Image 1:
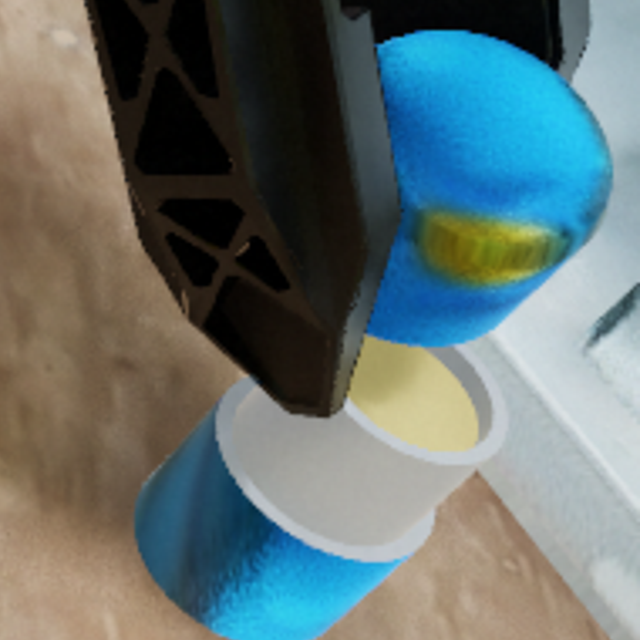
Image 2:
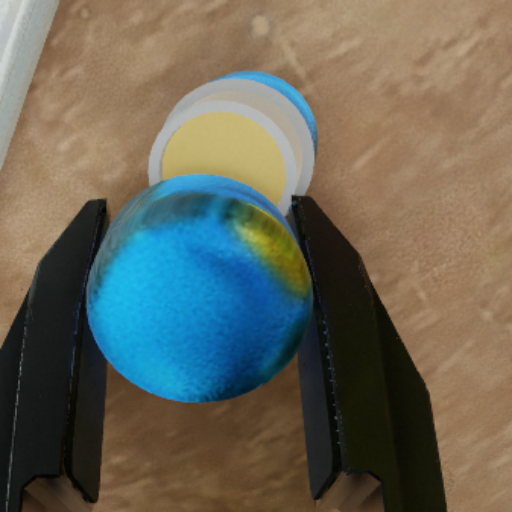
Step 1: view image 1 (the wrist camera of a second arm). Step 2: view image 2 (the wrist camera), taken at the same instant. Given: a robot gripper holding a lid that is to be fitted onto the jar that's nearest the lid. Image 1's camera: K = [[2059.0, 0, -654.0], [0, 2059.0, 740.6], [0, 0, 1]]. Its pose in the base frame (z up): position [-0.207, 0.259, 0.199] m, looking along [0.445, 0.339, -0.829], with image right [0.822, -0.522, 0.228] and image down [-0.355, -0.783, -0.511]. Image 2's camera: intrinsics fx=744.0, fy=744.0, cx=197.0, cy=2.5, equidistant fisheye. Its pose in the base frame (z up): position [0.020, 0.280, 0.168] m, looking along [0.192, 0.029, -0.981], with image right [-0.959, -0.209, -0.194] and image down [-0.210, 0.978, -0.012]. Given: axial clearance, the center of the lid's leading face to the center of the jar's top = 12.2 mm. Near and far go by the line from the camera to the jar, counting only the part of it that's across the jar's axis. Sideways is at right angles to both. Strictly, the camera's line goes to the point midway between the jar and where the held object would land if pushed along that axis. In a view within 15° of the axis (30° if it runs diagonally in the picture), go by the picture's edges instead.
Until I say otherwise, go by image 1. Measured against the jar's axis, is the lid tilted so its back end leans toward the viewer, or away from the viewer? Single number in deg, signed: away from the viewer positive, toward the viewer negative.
-11
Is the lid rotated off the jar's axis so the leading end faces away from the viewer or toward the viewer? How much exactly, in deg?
11° away
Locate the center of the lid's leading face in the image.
x=389, y=236
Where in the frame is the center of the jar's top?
x=410, y=379
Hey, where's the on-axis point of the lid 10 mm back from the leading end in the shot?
x=438, y=184
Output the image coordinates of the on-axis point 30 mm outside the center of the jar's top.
x=583, y=206
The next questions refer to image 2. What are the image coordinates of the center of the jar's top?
x=221, y=174
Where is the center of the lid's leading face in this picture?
x=199, y=269
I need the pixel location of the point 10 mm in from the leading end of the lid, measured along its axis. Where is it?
x=199, y=289
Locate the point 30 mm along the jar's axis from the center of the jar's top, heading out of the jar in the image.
x=186, y=220
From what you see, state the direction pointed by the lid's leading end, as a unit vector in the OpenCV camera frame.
[0.00, 0.03, 1.00]
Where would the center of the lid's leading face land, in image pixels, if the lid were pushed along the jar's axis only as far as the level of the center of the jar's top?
x=212, y=247
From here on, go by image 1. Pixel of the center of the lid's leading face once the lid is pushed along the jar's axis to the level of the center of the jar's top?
x=328, y=304
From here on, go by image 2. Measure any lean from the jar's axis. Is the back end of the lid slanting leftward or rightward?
It slants rightward.
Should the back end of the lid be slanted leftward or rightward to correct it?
It should be slanted leftward.
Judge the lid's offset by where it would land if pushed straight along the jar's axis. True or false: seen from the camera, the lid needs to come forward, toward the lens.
True
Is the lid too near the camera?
No
